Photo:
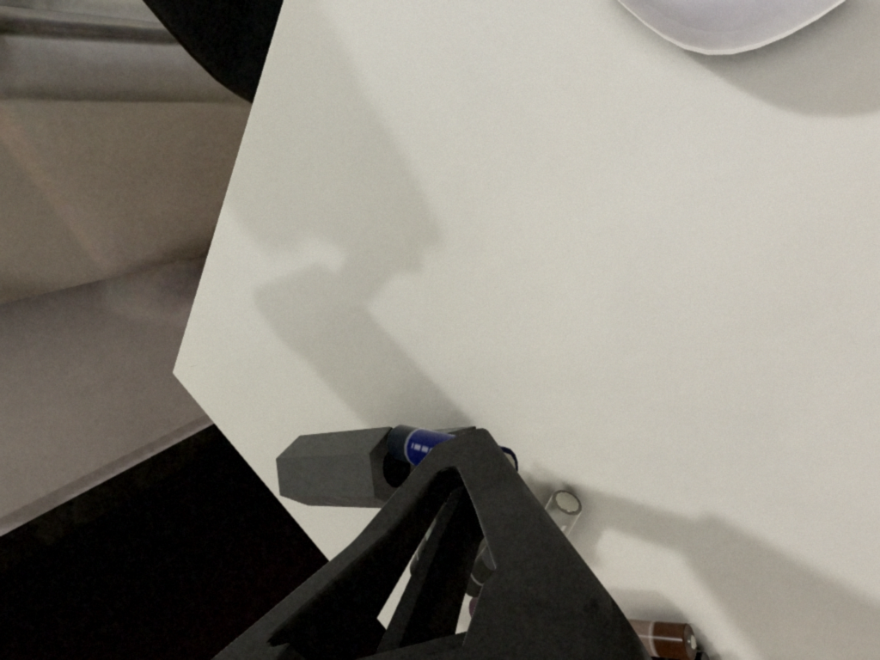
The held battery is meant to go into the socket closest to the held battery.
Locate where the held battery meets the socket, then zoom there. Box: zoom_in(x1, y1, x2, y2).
zoom_in(320, 390, 470, 540)
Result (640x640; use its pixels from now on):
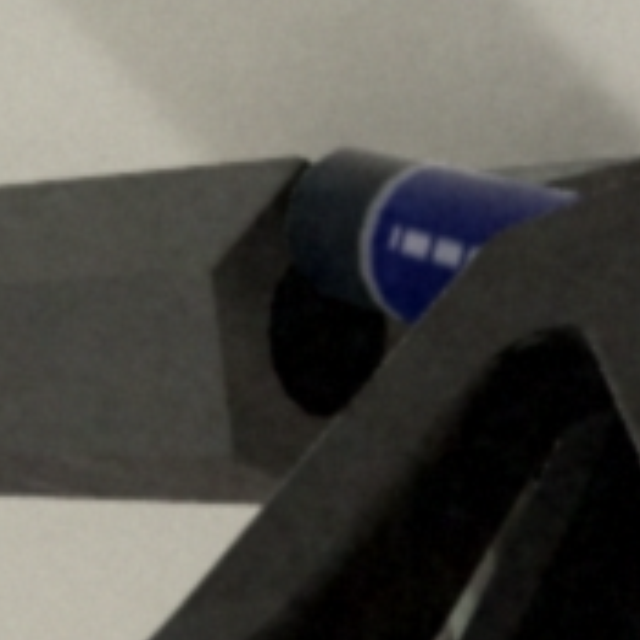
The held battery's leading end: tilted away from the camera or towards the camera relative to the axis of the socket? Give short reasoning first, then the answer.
Leading end at (340, 218)
10 mm back along its center line: (421, 240)
If it were straight, that would be at (449, 210)
The difference has a component of 23.9 px towards the camera
At about 10.11 px/mm, that's 23.9 / 10.11 = 2.4 mm
Its rear end leans asin(2.4 / 10) = 14° that way, so its leading end points away from the camera
Final answer: Away
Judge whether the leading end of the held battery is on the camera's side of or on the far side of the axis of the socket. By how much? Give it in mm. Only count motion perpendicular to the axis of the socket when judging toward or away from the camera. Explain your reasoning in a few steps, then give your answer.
Leading end at (340, 218), socket at (329, 330)
Gap along the axis ≈ 3.2 mm
Pushed straight in, it lands at (308, 220)
Its miss has a component of 17.5 px towards the camera
Scale that way ≈ 10.11 px/mm
Offset = 17.5 / 10.11 = 1.7 mm
Final answer: Camera's side, 1.7 mm
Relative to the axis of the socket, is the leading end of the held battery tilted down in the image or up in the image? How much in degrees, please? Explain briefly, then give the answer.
Leading end at (340, 218)
10 mm back along its center line: (421, 240)
If it were straight, that would be at (449, 210)
The difference has a component of 29.7 px down in the image
At about 15.62 px/mm, that's 29.7 / 15.62 = 1.9 mm
Its rear end leans asin(1.9 / 10) = 11° that way, so its leading end points up in the image
Final answer: Up, 11°
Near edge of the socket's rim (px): (268, 335)
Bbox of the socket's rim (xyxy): [268, 243, 386, 418]
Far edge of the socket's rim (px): (386, 326)
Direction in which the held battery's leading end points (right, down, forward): [-0.59, 0.02, 0.81]
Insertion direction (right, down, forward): [-0.77, 0.18, 0.62]
